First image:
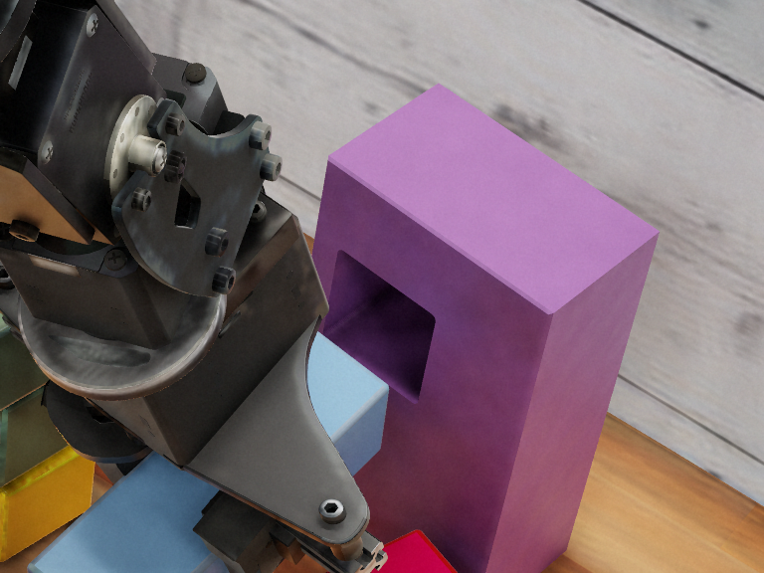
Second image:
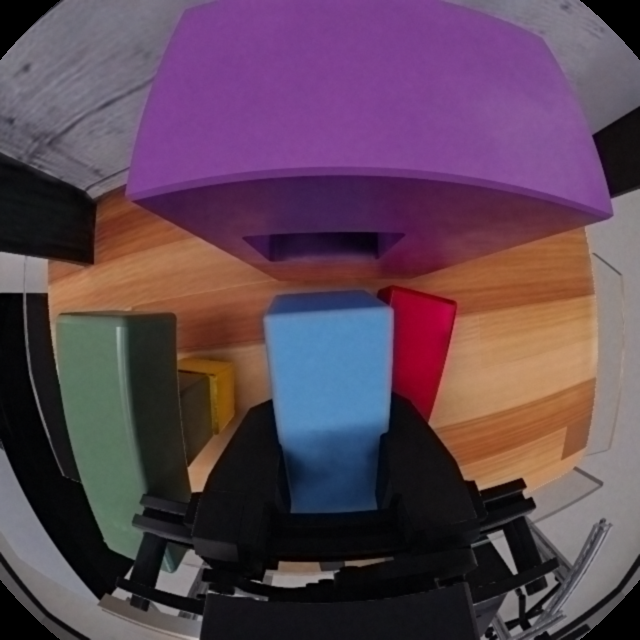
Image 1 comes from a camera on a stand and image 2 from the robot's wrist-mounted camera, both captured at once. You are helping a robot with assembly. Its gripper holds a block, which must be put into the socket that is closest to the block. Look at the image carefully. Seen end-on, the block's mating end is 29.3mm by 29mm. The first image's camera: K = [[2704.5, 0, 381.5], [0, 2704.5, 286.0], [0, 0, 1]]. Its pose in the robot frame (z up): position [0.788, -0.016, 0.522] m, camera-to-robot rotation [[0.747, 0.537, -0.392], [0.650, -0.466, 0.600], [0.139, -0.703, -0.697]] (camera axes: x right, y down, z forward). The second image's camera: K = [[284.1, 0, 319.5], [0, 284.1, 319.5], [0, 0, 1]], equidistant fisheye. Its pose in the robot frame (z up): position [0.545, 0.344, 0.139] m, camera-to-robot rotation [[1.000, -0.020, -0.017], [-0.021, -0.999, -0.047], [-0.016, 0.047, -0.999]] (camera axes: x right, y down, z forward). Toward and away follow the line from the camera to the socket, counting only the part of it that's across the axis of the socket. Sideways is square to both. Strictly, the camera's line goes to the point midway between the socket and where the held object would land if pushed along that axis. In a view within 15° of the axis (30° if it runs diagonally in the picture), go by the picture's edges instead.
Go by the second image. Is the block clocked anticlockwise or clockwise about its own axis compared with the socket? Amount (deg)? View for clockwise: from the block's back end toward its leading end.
5 degrees clockwise
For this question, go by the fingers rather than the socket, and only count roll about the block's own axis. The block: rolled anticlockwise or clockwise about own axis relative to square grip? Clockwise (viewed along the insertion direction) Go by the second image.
clockwise
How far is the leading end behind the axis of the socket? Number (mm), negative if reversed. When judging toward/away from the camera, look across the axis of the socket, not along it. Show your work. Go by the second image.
The second image: leading end at (323, 299), socket at (323, 249)
The first image: leading end at (340, 381), socket at (377, 327)
Let g be the gap along the axis, d the offset away from the second image's camera, and s the offset to the right in the second image
s ≈ -0.2 mm
In the second image it looks 12.9 mm out along the axis: 0.98 g + 0.2 d = 12.9
In the first image it looks 5.0 mm across the axis (down is positive): 0.48 d + 0.88 s = 5.0
Solving: g = 11.0 mm, d = 10.8 mm
=> +10.8
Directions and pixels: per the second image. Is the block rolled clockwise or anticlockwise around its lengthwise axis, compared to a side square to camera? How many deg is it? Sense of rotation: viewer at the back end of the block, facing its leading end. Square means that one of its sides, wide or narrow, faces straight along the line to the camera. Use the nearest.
4 degrees clockwise
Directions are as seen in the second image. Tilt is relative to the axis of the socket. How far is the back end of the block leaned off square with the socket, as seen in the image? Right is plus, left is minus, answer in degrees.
2°
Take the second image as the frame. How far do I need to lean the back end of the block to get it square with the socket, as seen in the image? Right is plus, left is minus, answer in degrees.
-2°
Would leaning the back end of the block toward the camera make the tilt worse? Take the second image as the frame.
No
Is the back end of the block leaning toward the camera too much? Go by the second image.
No
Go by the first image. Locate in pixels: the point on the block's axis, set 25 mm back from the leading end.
(269, 449)
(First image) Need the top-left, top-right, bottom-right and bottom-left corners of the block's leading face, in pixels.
(295, 311), (392, 384), (383, 448), (290, 377)
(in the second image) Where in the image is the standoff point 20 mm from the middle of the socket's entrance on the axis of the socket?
(325, 338)
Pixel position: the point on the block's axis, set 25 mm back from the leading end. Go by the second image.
(328, 385)
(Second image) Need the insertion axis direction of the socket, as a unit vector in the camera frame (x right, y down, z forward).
[-0.02, -1.00, -0.05]
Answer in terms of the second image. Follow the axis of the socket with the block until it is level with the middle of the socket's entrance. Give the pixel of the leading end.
(323, 257)
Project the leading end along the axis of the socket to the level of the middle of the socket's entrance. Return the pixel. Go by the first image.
(370, 358)
